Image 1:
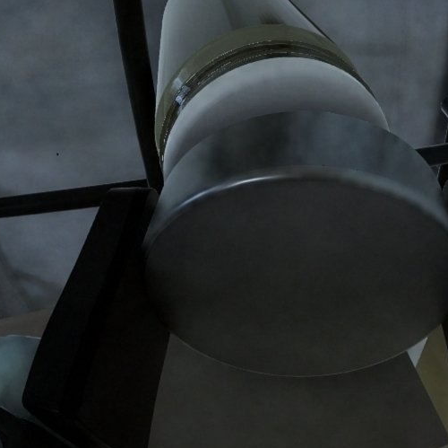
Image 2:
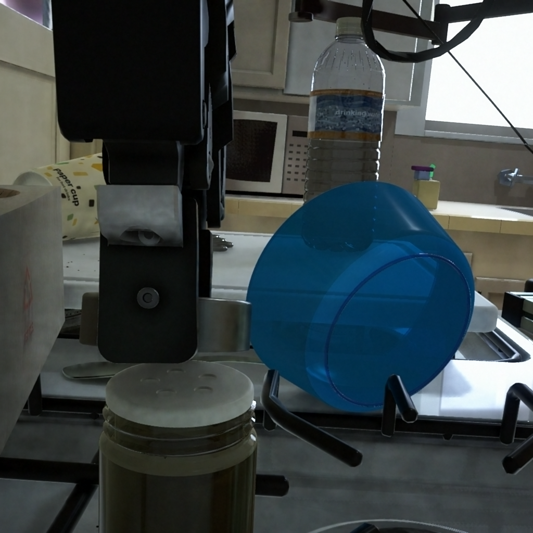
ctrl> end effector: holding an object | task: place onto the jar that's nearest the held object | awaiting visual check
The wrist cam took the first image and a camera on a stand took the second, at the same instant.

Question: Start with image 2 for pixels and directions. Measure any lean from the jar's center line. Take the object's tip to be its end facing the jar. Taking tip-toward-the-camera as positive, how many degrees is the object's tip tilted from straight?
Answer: 15 degrees
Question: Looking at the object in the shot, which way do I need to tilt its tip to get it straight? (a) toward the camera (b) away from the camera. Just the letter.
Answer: b
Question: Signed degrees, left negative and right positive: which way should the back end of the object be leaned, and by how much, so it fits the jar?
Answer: -2°
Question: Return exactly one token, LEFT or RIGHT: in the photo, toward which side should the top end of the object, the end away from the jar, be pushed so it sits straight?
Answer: LEFT
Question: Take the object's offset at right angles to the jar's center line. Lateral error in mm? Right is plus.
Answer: -4.2 mm
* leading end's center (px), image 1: [301, 236]
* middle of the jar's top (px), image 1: [284, 178]
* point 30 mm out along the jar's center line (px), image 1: [345, 328]
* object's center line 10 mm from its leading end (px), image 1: [302, 287]
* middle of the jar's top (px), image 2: [181, 381]
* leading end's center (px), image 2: [166, 346]
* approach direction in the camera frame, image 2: [-0.05, 0.98, 0.18]
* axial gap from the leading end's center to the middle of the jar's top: 9.7 mm
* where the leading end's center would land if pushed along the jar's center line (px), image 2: [165, 381]
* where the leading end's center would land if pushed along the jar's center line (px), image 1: [286, 198]
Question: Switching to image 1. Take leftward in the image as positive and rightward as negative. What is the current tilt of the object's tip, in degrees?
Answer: -14°
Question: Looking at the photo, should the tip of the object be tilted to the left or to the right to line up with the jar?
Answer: To the left.
